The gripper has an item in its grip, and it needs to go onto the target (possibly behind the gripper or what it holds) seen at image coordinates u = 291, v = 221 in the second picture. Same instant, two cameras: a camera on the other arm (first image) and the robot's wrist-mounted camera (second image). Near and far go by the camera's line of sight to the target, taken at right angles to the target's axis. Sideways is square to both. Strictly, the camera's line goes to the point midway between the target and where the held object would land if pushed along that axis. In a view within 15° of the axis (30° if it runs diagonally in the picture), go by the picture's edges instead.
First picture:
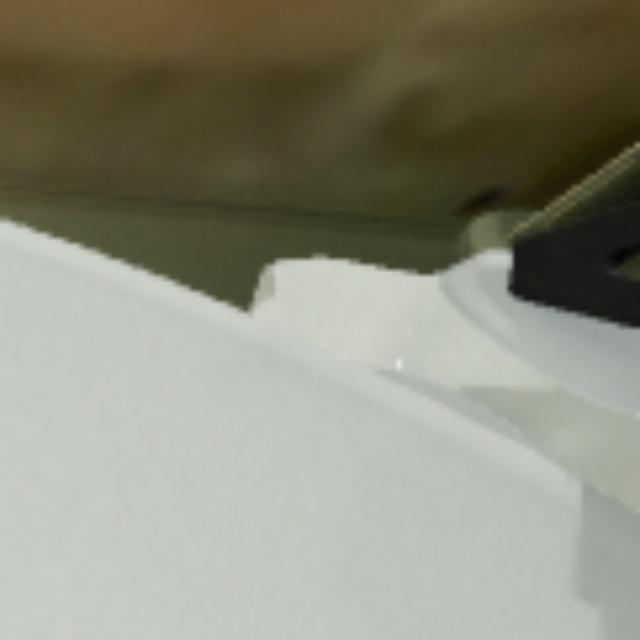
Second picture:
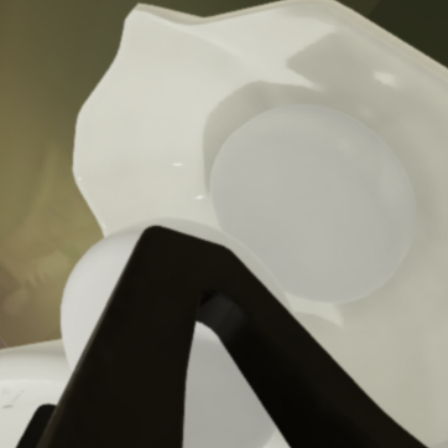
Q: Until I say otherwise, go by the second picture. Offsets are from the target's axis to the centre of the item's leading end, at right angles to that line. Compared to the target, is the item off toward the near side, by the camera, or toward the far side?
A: Toward the far side, 8 mm.
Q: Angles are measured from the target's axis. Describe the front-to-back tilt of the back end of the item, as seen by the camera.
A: Leaning toward the camera
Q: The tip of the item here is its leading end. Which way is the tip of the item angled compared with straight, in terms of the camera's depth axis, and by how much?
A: Away from the camera, 15.9°
